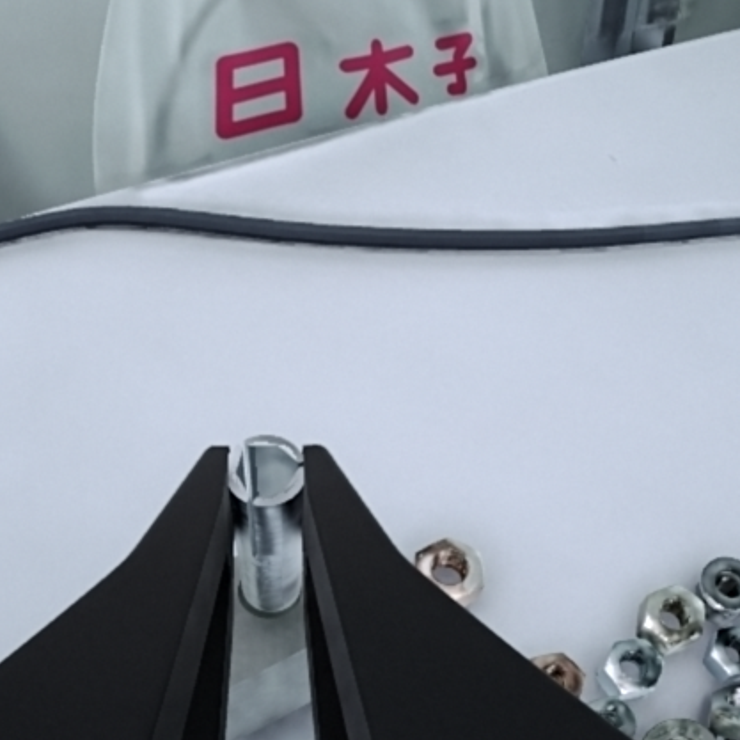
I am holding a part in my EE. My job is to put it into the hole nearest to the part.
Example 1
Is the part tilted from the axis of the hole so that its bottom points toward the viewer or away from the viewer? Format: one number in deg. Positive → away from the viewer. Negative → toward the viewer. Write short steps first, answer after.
Bottom at (271, 585)
30 mm back along its center line: (268, 520)
If it were straight, that would be at (270, 493)
The difference has a component of 26.0 px toward the viewer
At about 5.52 px/mm, that's 26.0 / 5.52 = 4.7 mm
Its tail end leans asin(4.7 / 30) = 9° that way, so its bottom points away from the viewer
=> 9

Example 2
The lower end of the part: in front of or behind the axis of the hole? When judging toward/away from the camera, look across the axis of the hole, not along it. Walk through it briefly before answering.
Bottom at (271, 585), hole at (269, 591)
Gap along the axis ≈ 7.5 mm
Pushed straight in, it lands at (271, 603)
Its miss has a component of 11.9 px toward the viewer
Scale that way ≈ 4.58 px/mm
Offset = 11.9 / 4.58 = 2.6 mm
=> In front
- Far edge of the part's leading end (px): (270, 558)
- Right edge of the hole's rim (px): (301, 590)
